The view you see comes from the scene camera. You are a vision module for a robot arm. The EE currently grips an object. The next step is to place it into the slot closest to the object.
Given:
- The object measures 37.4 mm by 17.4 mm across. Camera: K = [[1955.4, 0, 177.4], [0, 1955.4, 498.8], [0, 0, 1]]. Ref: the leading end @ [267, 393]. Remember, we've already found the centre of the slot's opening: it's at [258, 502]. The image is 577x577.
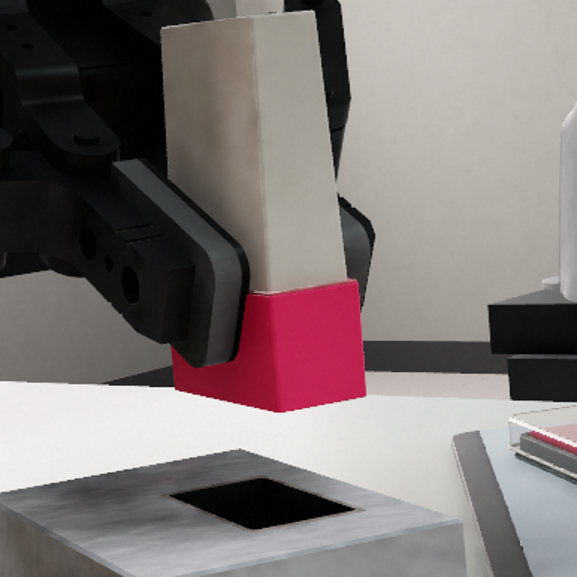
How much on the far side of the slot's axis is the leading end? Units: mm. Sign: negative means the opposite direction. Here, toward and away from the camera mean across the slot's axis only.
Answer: -9.7
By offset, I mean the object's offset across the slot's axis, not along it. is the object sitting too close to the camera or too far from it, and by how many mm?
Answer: too close to the camera, 9.7 mm
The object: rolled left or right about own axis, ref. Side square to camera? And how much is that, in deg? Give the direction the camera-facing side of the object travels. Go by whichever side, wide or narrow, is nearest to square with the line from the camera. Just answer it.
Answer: 29° right
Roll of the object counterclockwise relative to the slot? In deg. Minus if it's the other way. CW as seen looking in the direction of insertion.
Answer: 6
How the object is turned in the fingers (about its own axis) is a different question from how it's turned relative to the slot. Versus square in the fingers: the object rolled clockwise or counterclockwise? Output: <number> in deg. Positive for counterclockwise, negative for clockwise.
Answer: 0
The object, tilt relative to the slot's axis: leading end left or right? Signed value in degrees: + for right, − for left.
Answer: -1
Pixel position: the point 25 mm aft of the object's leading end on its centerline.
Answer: [254, 248]
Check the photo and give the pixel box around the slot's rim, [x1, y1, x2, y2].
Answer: [167, 477, 357, 530]
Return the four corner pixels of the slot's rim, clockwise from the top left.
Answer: [167, 495], [263, 477], [357, 509], [252, 530]
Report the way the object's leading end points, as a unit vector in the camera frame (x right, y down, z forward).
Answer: [0.10, 0.97, 0.22]
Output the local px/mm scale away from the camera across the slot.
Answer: 1.2
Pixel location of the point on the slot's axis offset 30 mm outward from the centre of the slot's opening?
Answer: [241, 337]
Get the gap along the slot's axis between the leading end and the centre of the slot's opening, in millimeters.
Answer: 21.0
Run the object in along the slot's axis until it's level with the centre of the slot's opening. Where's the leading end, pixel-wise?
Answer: [279, 511]
